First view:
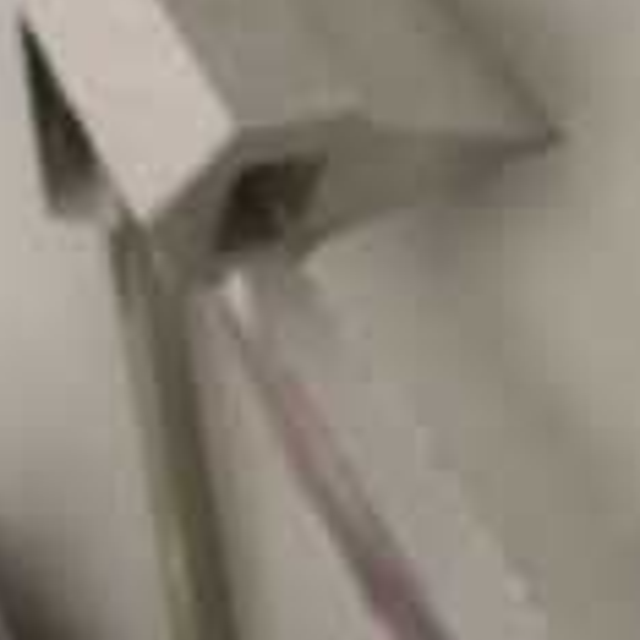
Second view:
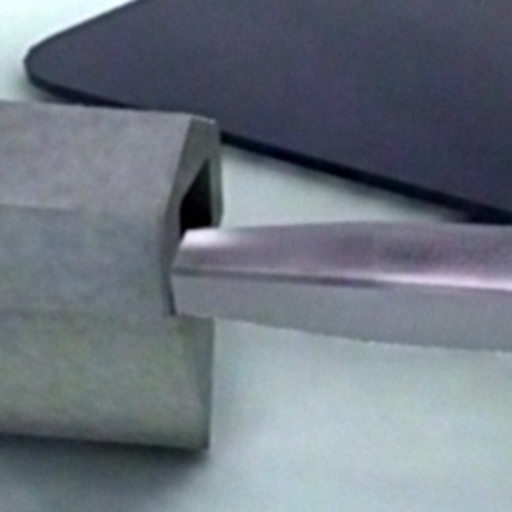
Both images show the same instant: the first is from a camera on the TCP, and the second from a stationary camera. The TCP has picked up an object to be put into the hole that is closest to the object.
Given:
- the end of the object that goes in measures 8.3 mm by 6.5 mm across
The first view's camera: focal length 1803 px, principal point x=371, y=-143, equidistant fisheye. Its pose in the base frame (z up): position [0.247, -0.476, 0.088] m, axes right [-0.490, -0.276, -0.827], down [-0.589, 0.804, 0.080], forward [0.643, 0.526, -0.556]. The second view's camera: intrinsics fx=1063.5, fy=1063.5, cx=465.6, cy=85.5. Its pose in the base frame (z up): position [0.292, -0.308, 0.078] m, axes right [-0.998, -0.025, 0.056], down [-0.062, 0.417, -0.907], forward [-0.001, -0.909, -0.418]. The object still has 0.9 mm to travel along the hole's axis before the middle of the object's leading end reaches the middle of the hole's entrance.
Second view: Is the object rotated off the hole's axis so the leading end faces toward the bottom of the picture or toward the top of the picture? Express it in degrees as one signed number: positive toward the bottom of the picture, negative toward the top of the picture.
+1
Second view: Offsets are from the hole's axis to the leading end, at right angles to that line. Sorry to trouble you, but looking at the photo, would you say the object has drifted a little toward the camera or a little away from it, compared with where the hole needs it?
toward
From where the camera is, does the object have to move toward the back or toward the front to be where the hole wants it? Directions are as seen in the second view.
back
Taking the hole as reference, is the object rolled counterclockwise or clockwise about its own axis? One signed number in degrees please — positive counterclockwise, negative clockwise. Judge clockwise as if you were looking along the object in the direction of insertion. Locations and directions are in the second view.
+5
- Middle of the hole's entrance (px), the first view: x=268, y=204
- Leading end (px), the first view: x=254, y=283
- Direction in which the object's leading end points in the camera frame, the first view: [-0.46, -0.61, 0.64]
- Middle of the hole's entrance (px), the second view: x=196, y=214
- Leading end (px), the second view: x=181, y=270
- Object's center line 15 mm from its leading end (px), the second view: x=361, y=280
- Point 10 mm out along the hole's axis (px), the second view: x=307, y=222
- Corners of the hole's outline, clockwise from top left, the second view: x=208, y=153, x=212, y=222, x=183, y=278, x=178, y=204
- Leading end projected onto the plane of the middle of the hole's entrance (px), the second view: x=170, y=269
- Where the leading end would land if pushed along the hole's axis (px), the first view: x=248, y=274
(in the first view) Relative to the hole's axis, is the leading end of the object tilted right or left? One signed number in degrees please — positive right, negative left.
+1
